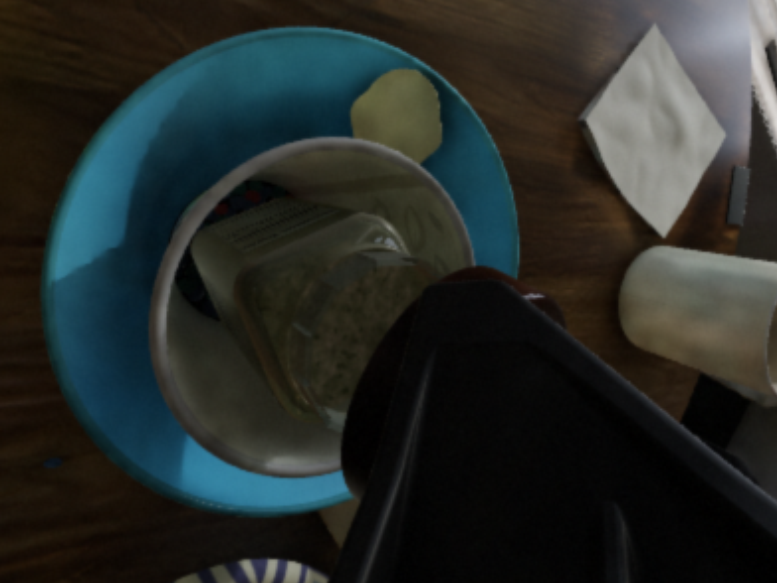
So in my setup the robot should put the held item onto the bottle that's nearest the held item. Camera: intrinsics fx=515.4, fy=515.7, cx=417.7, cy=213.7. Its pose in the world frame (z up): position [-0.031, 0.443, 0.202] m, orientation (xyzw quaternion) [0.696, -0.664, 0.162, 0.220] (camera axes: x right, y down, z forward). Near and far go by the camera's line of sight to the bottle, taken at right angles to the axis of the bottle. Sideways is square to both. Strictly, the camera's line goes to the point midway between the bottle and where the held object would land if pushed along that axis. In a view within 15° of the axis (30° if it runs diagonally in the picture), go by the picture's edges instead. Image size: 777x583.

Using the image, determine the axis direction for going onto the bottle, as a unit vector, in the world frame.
[0.00, 0.00, -1.00]

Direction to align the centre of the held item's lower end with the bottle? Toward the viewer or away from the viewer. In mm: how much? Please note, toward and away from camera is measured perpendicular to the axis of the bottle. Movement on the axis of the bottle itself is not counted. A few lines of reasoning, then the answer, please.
Leading end at [441, 385], bottle at [393, 349]
Gap along the axis ≈ 19.1 mm
Pushed straight on, it lands at [390, 350]
Its miss has a component of 1.5 px toward the viewer
Scale that way ≈ 4.0 px/mm
Offset = 1.5 / 4.0 = 0.4 mm
Answer: away, 0.4 mm

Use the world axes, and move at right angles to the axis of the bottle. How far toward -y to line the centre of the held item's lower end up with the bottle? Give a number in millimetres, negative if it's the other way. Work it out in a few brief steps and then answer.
Move toward the bottom of the picture ≈ -0.6 mm, along [-0.82, 0.57, 0.00]
Move away from the viewer ≈ 0.4 mm, along [-0.57, -0.82, 0.00]
y: -0.6 × 0.57 + 0.4 × -0.82 = -0.7 mm
Answer: +0.7

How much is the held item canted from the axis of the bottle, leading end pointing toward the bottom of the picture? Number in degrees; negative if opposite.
-1

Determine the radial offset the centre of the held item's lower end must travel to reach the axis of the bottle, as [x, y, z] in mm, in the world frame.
[0.3, -0.6, 0.0]

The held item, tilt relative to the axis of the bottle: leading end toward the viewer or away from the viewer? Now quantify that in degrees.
toward, 20°

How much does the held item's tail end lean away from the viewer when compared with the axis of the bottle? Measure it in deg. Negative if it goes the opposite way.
+20

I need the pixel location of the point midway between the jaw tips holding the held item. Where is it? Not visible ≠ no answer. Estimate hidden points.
[502, 357]

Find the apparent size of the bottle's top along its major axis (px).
192 px

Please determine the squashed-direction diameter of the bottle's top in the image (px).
154 px

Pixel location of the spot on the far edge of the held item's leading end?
[486, 414]

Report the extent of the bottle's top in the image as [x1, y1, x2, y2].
[304, 258, 467, 441]

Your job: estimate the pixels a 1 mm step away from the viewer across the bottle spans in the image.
4.0

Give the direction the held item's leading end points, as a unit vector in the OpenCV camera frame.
[-0.71, -0.29, 0.64]

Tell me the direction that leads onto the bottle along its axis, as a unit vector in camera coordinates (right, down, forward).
[-0.52, -0.09, 0.85]
